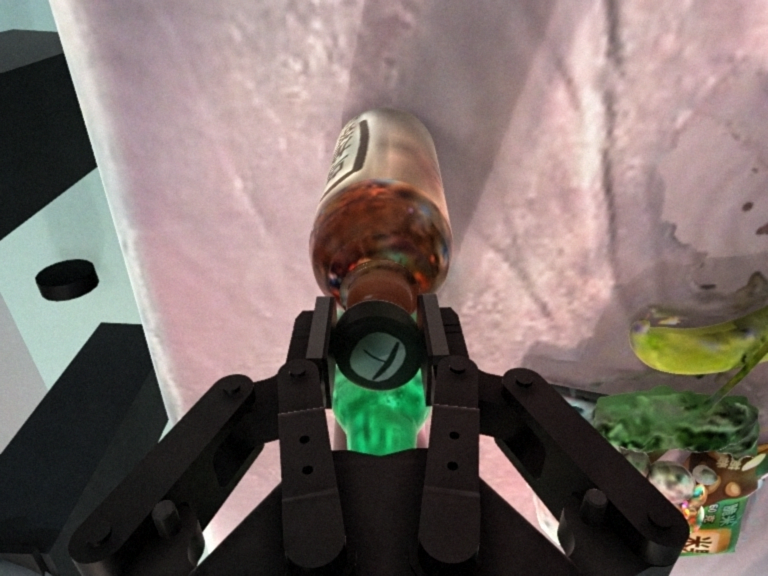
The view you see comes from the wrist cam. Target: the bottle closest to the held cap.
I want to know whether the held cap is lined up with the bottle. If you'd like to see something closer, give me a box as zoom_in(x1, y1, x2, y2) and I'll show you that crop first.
zoom_in(310, 260, 430, 380)
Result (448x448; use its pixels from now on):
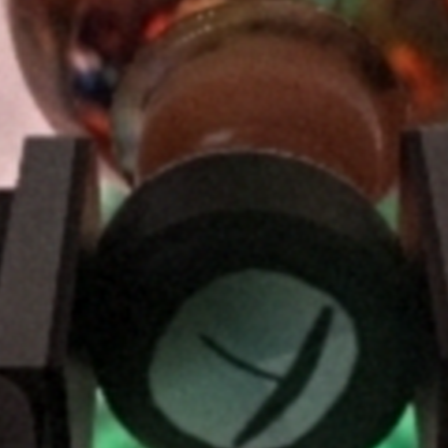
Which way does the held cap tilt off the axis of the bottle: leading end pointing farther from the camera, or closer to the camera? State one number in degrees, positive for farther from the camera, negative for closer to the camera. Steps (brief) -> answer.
If it were straight, the held cap would be seen about 38° from end-on
It's seen about 30° from end-on
Its rear end leans 38 - 30 = 8° closer to the camera, so its leading end points farther from the camera
So: 8
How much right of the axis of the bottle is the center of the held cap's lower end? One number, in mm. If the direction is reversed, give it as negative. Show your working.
Leading end at (250, 276), bottle at (257, 209)
Gap along the axis ≈ 11.4 mm
Pushed straight on, it lands at (252, 208)
Its miss has a component of 5.0 px left
Scale that way ≈ 9.69 px/mm
Offset = 5.0 / 9.69 = 0.5 mm
So: -0.5
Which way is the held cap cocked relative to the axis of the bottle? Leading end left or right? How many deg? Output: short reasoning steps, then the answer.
Leading end at (250, 276)
10 mm back along its center line: (251, 330)
If it were straight, that would be at (249, 342)
The difference has a component of 1.7 px right
At about 10.65 px/mm, that's 1.7 / 10.65 = 0.2 mm
Its rear end leans asin(0.2 / 10) = 1° that way, so its leading end points left
So: Left, 1 deg
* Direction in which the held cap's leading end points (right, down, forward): [-0.01, -0.42, 0.91]
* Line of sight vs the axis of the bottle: 36 deg
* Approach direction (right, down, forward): [0.00, -0.54, 0.84]
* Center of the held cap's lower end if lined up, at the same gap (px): (255, 277)
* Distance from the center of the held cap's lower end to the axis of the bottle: 0.5 mm
